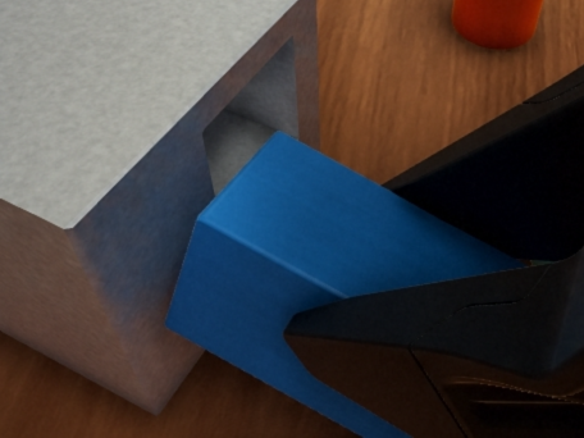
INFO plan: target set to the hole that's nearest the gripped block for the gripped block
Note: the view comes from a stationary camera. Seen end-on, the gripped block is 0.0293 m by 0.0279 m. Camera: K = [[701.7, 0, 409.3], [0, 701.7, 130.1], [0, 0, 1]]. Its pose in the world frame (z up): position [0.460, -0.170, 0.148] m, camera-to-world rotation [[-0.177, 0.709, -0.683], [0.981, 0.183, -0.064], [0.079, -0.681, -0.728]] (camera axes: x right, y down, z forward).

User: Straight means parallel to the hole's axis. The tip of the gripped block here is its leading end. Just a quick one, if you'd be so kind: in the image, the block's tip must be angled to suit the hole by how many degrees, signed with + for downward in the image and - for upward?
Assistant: +5°
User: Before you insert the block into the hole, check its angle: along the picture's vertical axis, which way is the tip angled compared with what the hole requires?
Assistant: Up
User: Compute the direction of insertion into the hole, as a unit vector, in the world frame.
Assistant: [-0.25, -0.97, 0.00]
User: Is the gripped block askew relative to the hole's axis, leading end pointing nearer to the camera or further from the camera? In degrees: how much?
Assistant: 13° nearer
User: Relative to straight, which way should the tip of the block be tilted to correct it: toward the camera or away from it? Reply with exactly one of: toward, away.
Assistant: away
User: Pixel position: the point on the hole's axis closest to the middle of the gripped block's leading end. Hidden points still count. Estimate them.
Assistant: (279, 145)
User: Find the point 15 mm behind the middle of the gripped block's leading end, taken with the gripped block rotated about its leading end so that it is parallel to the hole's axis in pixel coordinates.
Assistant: (293, 257)
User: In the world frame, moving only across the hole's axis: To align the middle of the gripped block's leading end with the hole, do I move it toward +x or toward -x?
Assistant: -x
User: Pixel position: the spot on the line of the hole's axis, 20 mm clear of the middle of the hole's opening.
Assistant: (347, 173)
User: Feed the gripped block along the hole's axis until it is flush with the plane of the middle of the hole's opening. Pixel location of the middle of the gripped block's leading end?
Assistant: (197, 213)
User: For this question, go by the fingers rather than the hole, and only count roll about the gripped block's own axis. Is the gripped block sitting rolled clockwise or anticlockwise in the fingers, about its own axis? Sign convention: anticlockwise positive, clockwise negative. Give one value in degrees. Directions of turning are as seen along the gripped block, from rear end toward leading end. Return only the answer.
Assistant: -7
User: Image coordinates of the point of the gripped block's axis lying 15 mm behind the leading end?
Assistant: (293, 264)
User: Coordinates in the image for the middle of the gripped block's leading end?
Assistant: (221, 224)
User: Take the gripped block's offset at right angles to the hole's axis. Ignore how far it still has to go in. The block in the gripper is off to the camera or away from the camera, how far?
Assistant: To the camera, 9.0 mm.
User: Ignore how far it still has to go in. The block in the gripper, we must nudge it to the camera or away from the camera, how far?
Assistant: Away from the camera, 9.0 mm.
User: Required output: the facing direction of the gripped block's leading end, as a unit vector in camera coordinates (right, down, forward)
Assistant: [-0.88, -0.48, 0.03]
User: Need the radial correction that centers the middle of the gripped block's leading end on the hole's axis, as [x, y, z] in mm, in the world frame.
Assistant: [-19.2, 5.0, 1.9]
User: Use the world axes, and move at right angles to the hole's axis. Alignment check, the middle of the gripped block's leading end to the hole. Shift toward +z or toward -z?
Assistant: +z
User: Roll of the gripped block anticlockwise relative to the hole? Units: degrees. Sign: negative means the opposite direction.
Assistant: -15
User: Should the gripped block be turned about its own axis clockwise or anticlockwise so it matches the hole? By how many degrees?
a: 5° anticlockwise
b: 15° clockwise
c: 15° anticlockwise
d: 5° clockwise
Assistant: c
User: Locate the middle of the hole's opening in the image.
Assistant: (257, 136)
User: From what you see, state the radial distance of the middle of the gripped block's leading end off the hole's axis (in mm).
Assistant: 19.9
